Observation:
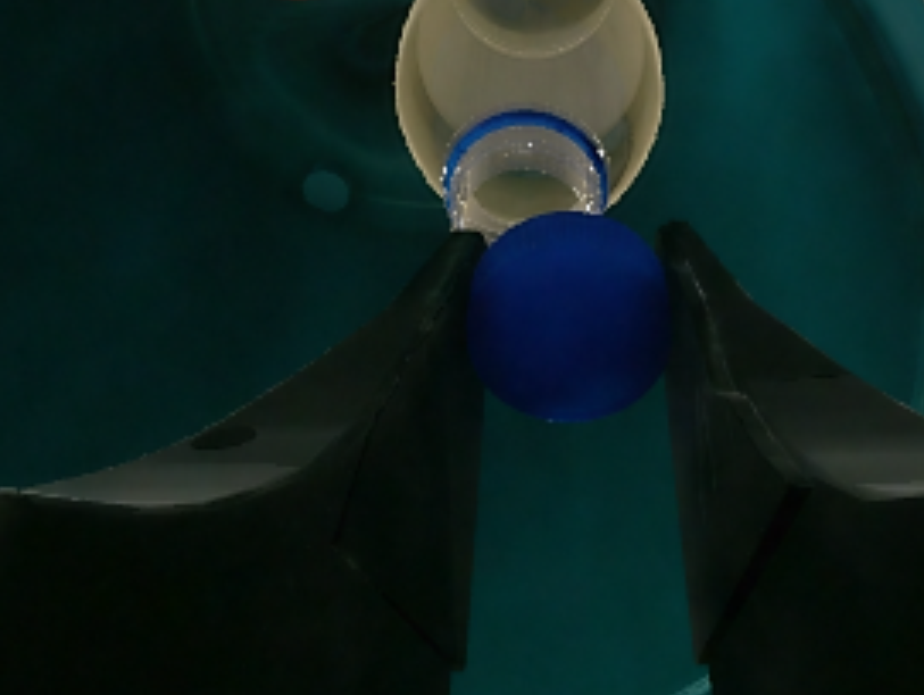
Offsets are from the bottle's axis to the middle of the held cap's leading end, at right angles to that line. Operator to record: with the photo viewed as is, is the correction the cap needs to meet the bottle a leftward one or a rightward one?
Leftward

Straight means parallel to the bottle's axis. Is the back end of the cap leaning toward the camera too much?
Yes

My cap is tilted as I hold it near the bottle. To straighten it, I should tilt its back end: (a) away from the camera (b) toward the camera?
a

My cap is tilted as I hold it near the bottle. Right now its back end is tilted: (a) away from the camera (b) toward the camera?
b
